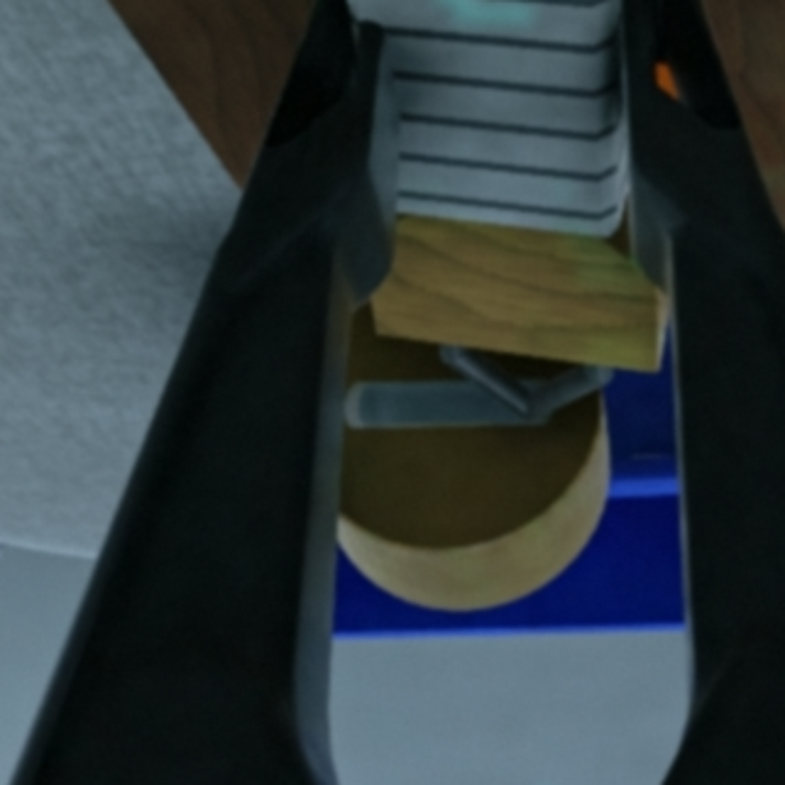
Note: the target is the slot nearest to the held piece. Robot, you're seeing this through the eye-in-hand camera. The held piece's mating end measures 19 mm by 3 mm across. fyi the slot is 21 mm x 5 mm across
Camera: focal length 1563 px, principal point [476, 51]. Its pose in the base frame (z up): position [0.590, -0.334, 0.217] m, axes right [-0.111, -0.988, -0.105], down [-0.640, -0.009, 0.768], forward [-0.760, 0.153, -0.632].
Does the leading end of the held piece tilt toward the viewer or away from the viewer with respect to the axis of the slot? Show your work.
If it were straight, the held piece would be seen about 27° from end-on
It's seen about 37° from end-on
Its tail end leans 37 - 27 = 10° away from the viewer, so its leading end points toward the viewer
Answer: Toward
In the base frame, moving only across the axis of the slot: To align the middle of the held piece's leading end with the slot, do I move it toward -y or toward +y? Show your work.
Move to the right ≈ -8.7 mm, along [0.00, -0.95, -0.30]
Move away from the viewer ≈ 4.5 mm, along [0.00, 0.30, -0.95]
y: -8.7 × -0.95 + 4.5 × 0.3 = 9.6 mm
Answer: +y
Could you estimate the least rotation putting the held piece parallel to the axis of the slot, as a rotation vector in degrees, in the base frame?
[0, -10, 1]
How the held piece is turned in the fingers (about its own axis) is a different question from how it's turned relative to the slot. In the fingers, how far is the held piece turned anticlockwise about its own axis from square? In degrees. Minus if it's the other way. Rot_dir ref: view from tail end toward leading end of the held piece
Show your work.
Across its leading end, its midline runs from [511, 411] to [548, 417]
Square in the fingers, that would run from [511, 415] to [549, 414]
So it's rolled about 11° clockwise
Answer: -11
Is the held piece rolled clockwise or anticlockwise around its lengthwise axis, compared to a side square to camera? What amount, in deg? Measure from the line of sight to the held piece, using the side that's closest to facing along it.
Clockwise, 16°
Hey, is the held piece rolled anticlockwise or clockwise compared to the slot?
Clockwise
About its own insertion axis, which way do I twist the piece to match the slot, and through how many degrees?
Counterclockwise, through 10 degrees.
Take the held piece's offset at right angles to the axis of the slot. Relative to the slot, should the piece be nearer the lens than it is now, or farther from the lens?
Farther
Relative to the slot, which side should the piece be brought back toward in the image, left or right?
Left
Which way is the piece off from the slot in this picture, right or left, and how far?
Right, 8.7 mm
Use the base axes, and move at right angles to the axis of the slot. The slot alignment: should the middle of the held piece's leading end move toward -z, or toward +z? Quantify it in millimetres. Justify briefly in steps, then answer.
Move to the right ≈ -8.7 mm, along [0.00, -0.95, -0.30]
Move away from the viewer ≈ 4.5 mm, along [0.00, 0.30, -0.95]
z: -8.7 × -0.3 + 4.5 × -0.95 = -1.7 mm
Answer: -z, 1.7 mm
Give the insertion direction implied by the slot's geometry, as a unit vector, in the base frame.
[-1.00, 0.00, 0.00]
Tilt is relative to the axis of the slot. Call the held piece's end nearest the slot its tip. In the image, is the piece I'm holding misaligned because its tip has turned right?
No
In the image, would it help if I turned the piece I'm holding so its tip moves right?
Yes
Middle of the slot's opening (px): [448, 402]
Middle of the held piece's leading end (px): [530, 414]
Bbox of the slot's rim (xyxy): [358, 381, 540, 424]
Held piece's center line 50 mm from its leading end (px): [500, 81]
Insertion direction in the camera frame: [0.11, 0.64, 0.76]
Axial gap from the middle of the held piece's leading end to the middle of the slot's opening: 1.4 mm
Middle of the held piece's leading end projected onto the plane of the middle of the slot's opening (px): [531, 420]
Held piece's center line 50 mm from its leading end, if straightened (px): [481, 150]
